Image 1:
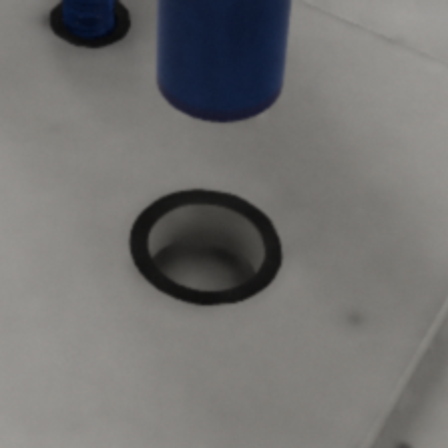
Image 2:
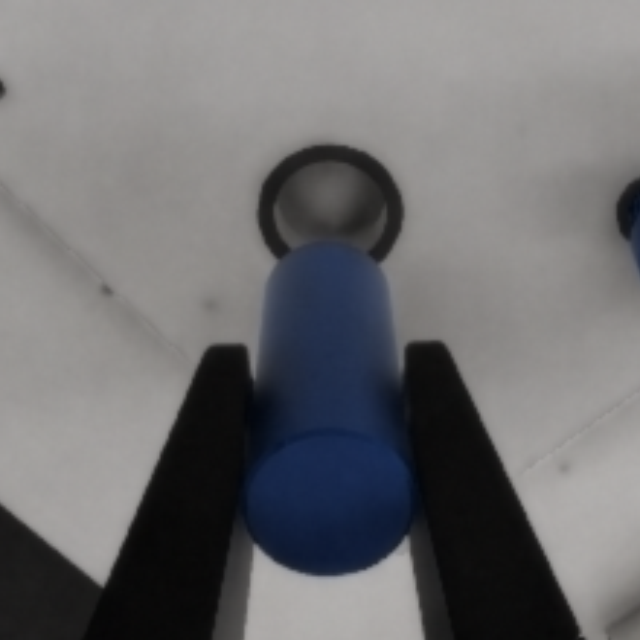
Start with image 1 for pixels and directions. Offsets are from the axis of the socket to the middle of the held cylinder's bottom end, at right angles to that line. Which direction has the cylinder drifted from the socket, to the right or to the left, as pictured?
It has drifted to the left.
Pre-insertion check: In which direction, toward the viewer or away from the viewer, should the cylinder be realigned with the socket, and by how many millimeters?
Away from the viewer, 0.8 mm
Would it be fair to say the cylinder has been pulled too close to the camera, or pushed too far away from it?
pulled
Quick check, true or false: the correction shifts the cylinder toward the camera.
False
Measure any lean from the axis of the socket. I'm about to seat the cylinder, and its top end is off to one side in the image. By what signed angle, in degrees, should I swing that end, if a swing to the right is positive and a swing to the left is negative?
4°
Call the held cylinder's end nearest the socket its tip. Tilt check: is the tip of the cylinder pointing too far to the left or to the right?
right
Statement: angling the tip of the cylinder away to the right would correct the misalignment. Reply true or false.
false
